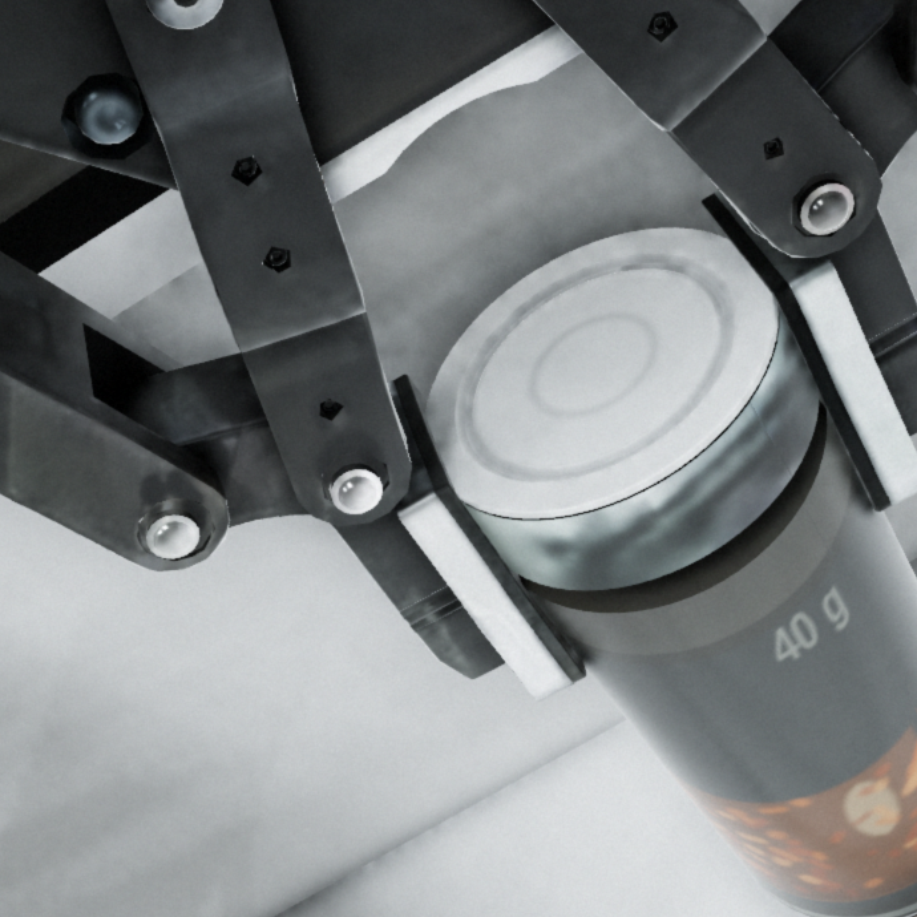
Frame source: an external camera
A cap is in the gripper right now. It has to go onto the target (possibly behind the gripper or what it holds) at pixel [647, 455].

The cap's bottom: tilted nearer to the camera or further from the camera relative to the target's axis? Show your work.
If it were straight, the cap would be seen about 42° from end-on
It's seen about 49° from end-on
Its tail end leans 49 - 42 = 7° further from the camera, so its bottom points nearer to the camera
Answer: Nearer
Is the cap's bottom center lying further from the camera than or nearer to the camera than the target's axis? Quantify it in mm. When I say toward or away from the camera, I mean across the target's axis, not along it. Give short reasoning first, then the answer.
Bottom at (640, 442), target at (647, 455)
Gap along the axis ≈ 2.9 mm
Pushed straight on, it lands at (649, 456)
Its miss has a component of 1.8 px nearer to the camera
Scale that way ≈ 6.75 px/mm
Offset = 1.8 / 6.75 = 0.3 mm
Answer: Nearer, 0.3 mm
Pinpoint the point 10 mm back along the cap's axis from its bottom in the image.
(602, 381)
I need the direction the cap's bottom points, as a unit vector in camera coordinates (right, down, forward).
[0.49, 0.63, 0.61]
